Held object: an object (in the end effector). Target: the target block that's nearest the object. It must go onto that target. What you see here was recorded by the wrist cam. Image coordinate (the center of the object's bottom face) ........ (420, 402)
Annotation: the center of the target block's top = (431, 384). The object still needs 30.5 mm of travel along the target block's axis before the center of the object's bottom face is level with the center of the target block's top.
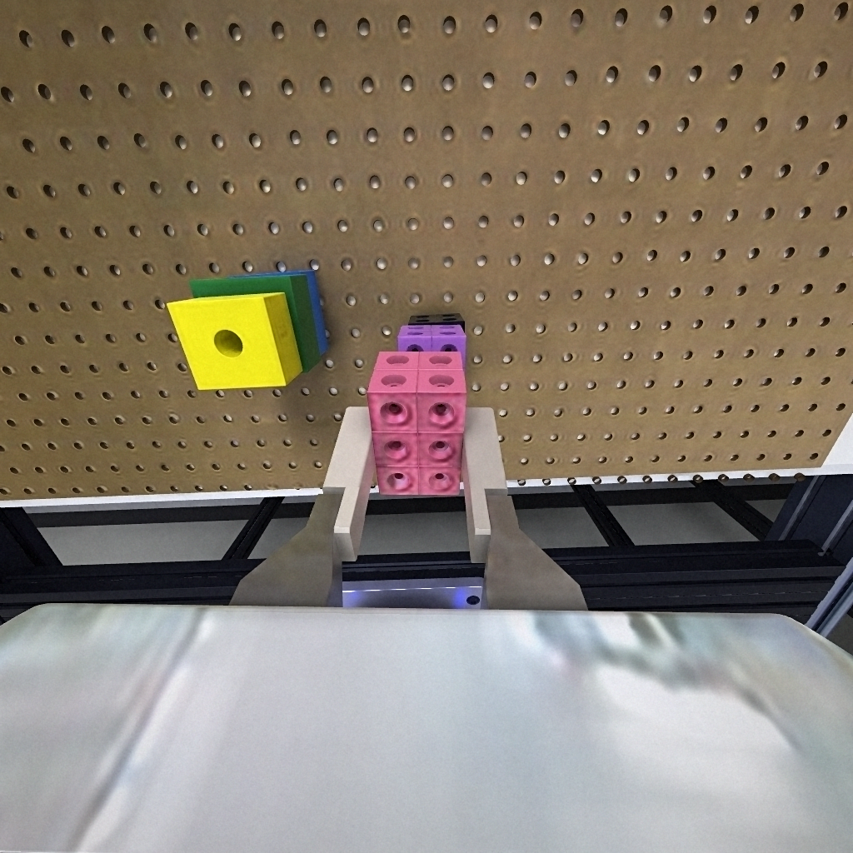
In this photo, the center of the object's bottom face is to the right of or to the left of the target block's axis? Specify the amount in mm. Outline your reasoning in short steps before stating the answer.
Leading end at (420, 402), target block at (431, 384)
Gap along the axis ≈ 30.5 mm
Pushed straight on, it lands at (421, 384)
Its miss has a component of 10.3 px to the left
Scale that way ≈ 1.59 px/mm
Offset = 10.3 / 1.59 = 6.5 mm
Final answer: 6.5 mm left
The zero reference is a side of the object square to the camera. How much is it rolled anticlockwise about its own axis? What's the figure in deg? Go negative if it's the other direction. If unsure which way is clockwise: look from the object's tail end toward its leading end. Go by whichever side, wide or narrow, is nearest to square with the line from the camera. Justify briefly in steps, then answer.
Across its leading end, its midline runs from (383, 402) to (457, 402)
Square to the camera, that would run from (383, 400) to (457, 404)
So it's rolled about 4° anticlockwise
Final answer: 4
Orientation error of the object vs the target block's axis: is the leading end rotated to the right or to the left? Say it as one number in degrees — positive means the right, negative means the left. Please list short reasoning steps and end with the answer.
Leading end at (420, 402)
30 mm back along its center line: (418, 436)
If it were straight, that would be at (419, 426)
The difference has a component of 0.8 px to the left
At about 2.12 px/mm, that's 0.8 / 2.12 = 0.4 mm
Its tail end leans asin(0.4 / 30) = 1° that way, so its leading end points to the right
Final answer: 1
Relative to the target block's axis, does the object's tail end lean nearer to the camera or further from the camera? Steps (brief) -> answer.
Leading end at (420, 402)
30 mm back along its center line: (418, 436)
If it were straight, that would be at (419, 426)
The difference has a component of 10.2 px further from the camera
At about 1.89 px/mm, that's 10.2 / 1.89 = 5.4 mm
Its tail end leans asin(5.4 / 30) = 10° that way, so its leading end points nearer to the camera
Final answer: further
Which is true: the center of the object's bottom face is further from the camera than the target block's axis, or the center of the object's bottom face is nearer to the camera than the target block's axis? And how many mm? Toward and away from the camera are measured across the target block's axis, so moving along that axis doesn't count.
0.3 mm further
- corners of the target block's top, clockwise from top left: (396, 336), (466, 335), (463, 426), (401, 427)
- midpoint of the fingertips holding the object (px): (419, 422)
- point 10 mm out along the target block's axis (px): (432, 389)
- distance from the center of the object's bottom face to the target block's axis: 6.5 mm
